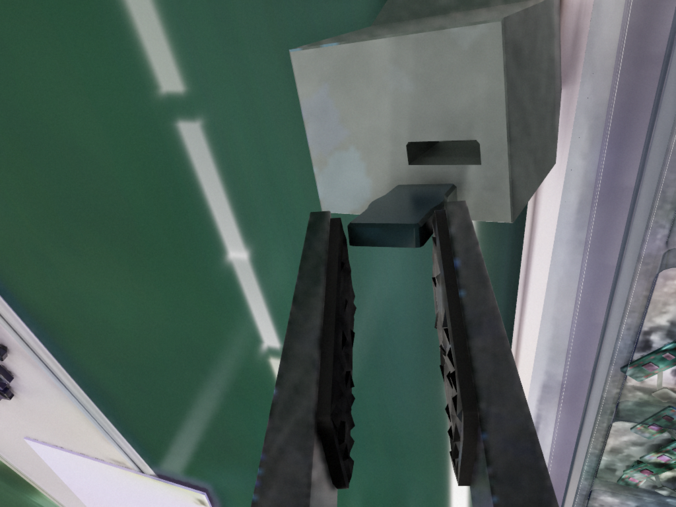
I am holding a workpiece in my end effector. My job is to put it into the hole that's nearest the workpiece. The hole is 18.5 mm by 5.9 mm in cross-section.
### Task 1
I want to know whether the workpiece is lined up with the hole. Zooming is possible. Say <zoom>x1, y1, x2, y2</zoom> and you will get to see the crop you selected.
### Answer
<zoom>280, 30, 530, 280</zoom>
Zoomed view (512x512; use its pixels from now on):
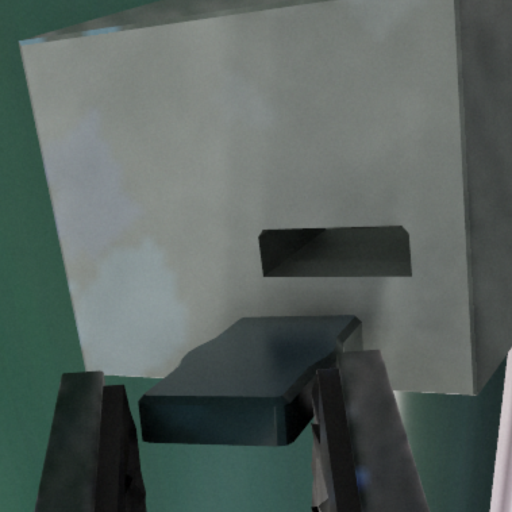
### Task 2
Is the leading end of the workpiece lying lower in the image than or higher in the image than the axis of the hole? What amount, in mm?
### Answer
9.2 mm lower
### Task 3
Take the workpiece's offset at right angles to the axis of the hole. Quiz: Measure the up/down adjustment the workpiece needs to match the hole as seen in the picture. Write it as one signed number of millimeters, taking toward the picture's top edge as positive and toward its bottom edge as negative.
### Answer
+9.2 mm
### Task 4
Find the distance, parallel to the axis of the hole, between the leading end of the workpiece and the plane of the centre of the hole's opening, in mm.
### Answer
3.8 mm
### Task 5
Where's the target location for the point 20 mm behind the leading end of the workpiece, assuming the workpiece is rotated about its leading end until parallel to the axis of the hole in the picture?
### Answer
(224, 401)
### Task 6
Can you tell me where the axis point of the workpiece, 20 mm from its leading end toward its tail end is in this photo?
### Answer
(250, 381)
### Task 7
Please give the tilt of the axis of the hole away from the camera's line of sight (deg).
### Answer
28.2
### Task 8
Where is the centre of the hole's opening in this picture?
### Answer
(332, 252)
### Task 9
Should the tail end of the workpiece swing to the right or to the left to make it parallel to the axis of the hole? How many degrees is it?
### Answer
7.6° left
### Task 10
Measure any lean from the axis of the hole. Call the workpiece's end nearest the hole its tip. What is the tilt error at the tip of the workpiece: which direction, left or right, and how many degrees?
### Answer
Left, 7.6°
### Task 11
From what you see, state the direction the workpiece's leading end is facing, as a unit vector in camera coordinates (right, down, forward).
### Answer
[0.40, -0.34, 0.85]
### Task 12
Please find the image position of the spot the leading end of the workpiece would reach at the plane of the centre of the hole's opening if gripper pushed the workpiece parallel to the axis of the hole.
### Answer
(313, 322)
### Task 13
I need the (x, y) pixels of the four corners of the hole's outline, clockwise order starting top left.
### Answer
(257, 229), (408, 225), (412, 276), (263, 277)
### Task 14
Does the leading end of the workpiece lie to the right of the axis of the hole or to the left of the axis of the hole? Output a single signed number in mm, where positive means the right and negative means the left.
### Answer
-1.5
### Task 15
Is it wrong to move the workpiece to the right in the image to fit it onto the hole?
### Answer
No
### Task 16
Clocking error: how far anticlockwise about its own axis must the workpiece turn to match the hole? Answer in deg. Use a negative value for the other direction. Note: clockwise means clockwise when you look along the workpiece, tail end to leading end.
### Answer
0.6
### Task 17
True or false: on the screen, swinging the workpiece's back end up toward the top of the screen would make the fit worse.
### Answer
True
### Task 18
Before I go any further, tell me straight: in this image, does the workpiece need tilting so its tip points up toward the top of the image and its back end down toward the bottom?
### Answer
Yes
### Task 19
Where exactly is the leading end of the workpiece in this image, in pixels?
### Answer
(300, 333)
